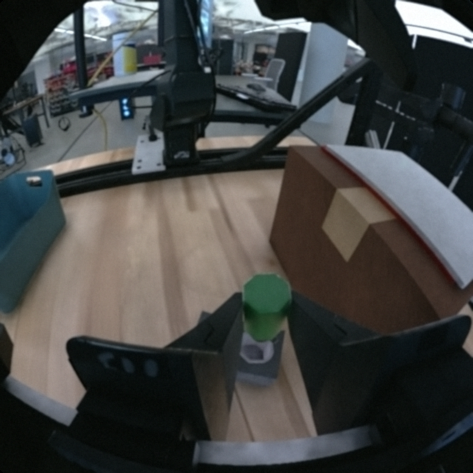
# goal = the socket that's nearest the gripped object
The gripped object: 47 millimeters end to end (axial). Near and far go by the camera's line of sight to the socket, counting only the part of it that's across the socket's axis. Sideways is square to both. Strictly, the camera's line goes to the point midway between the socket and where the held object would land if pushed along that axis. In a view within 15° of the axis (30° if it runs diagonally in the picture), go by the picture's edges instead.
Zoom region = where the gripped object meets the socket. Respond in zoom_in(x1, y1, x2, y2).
zoom_in(210, 280, 310, 380)
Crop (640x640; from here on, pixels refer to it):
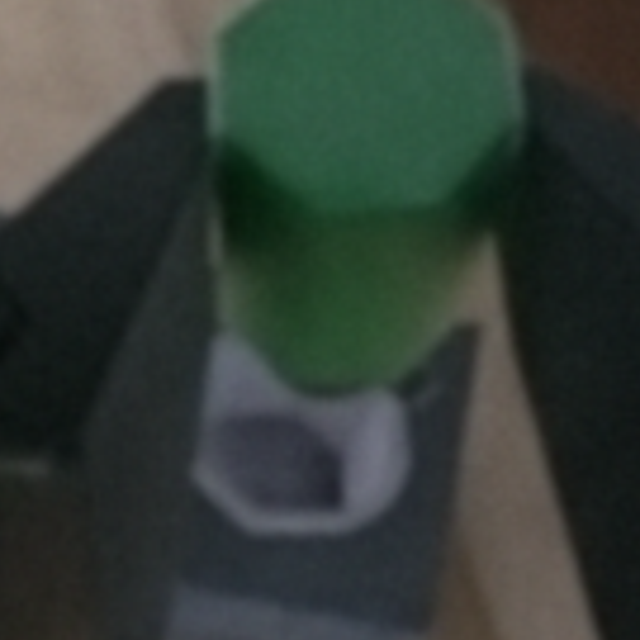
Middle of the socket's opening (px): [294, 425]
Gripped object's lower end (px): [331, 337]
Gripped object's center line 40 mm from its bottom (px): [359, 125]
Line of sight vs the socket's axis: 20°
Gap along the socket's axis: 31 mm
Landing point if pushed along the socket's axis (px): [285, 437]
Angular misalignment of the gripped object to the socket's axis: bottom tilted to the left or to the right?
Right
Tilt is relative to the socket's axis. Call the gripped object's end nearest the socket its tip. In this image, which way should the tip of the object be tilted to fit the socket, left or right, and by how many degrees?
Left, 6 degrees
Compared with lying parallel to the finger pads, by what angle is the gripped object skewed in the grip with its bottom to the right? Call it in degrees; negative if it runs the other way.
0
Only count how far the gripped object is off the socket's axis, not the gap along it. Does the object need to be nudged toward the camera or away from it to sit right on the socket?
Away from it
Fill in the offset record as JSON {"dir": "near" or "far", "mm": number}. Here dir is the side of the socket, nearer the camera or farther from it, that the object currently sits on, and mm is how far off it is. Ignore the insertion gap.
{"dir": "near", "mm": 2}
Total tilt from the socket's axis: 6°
